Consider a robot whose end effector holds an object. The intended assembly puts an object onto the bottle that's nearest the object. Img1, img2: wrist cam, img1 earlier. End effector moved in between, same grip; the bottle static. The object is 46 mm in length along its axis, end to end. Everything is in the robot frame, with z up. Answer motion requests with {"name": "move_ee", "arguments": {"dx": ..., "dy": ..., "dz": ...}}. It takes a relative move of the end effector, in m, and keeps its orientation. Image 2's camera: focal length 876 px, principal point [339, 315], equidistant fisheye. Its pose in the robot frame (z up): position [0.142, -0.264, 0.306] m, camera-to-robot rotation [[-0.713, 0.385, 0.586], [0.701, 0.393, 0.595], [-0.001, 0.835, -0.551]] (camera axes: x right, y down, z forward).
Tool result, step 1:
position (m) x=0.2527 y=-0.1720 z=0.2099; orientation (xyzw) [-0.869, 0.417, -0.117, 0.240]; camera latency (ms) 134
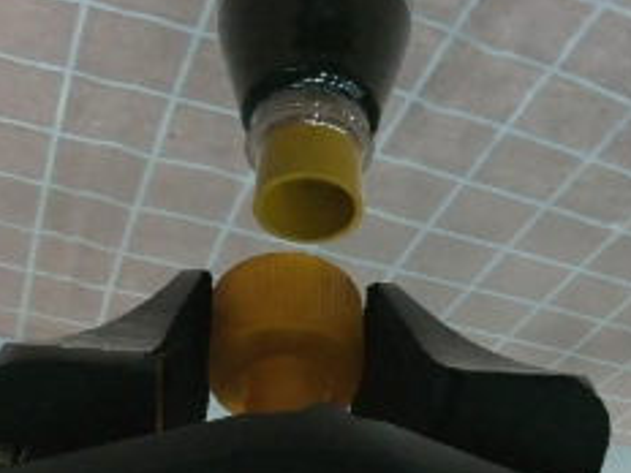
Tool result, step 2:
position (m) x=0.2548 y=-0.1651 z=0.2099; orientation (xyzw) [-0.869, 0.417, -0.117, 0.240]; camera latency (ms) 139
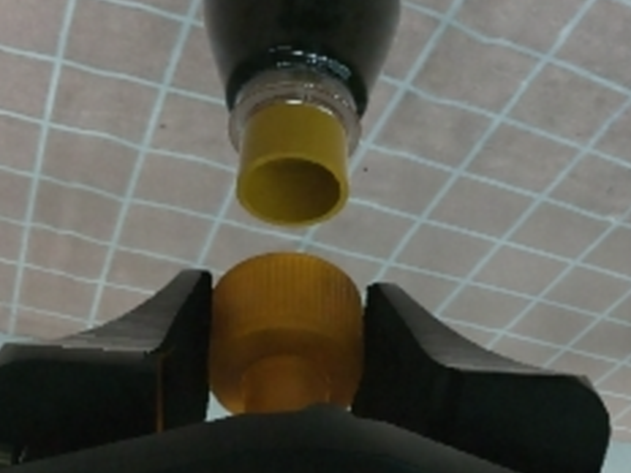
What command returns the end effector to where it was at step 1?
{"name": "move_ee", "arguments": {"dx": -0.0021, "dy": -0.0069, "dz": 0.0000}}
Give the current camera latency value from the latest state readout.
139 ms
